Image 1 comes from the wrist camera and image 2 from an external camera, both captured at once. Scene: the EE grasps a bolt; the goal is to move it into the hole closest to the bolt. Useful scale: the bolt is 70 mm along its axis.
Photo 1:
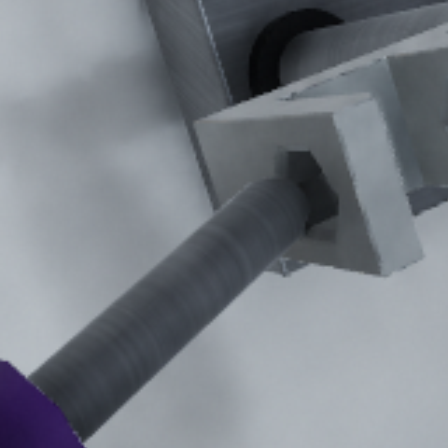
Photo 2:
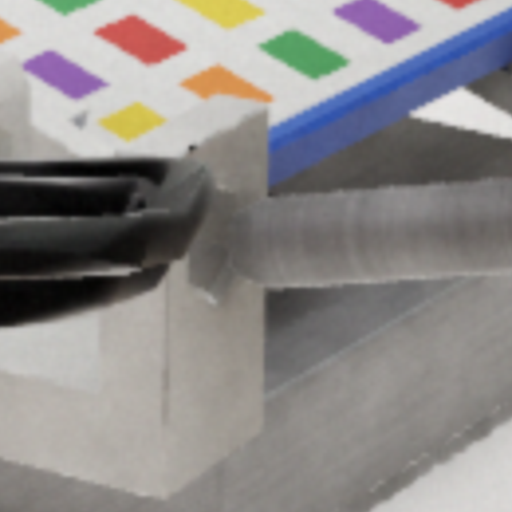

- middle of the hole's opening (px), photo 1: (304, 192)
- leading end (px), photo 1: (289, 196)
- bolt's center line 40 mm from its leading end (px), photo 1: (21, 440)
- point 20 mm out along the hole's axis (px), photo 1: (148, 261)
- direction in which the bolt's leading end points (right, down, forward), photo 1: [0.70, -0.53, 0.48]
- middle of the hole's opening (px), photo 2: (218, 238)
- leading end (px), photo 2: (236, 245)
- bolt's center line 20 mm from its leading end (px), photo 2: (457, 229)
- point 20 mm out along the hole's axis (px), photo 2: (423, 284)
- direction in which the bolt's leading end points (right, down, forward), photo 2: [-0.91, 0.09, 0.41]
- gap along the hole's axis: 1.9 mm
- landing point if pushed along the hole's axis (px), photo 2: (217, 241)
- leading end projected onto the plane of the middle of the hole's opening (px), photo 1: (303, 190)
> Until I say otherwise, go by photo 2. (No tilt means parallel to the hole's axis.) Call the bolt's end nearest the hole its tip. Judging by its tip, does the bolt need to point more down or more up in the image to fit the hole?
up
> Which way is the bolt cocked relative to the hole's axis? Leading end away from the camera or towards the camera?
towards
